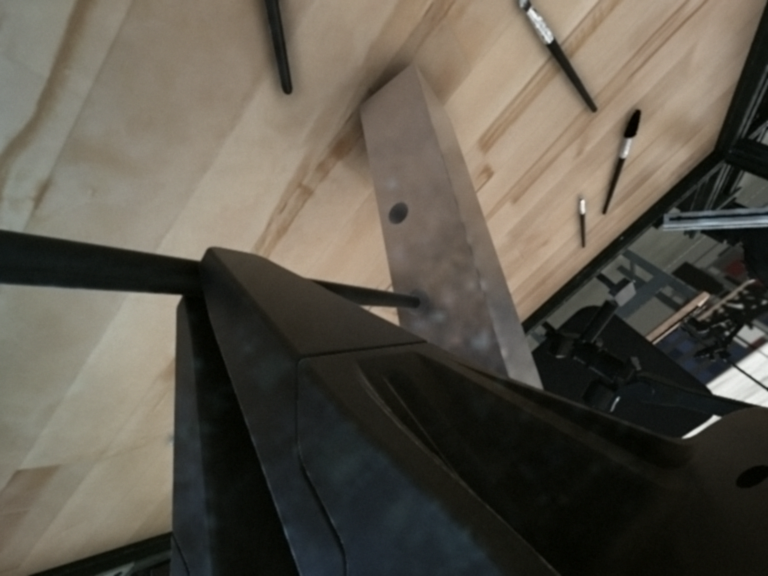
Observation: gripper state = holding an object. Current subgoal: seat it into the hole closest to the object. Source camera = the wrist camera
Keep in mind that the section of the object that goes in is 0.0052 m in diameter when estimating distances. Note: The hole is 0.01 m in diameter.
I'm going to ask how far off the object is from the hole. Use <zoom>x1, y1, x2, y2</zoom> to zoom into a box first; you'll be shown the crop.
<zoom>370, 250, 470, 350</zoom>
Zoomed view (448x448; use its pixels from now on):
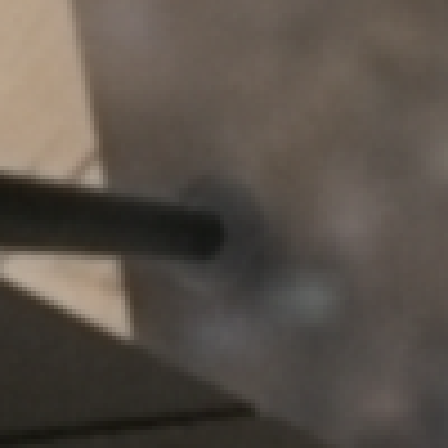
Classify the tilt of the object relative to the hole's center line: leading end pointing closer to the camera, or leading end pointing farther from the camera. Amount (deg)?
farther, 5°
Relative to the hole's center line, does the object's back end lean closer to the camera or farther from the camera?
closer
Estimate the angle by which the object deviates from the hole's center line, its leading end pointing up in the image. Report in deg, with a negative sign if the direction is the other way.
8
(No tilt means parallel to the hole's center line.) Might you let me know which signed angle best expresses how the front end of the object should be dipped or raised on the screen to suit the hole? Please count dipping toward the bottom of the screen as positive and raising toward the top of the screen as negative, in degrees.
+8°
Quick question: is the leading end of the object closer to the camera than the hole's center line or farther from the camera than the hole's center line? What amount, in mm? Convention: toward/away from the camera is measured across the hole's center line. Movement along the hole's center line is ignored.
closer, 0.6 mm
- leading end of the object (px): x=211, y=234
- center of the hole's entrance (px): x=211, y=231
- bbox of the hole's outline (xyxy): [159, 172, 265, 290]
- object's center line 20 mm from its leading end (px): x=78, y=221
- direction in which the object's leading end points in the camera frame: [0.56, 0.09, 0.82]
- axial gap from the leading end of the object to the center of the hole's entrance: 0.6 mm
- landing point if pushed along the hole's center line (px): x=215, y=236
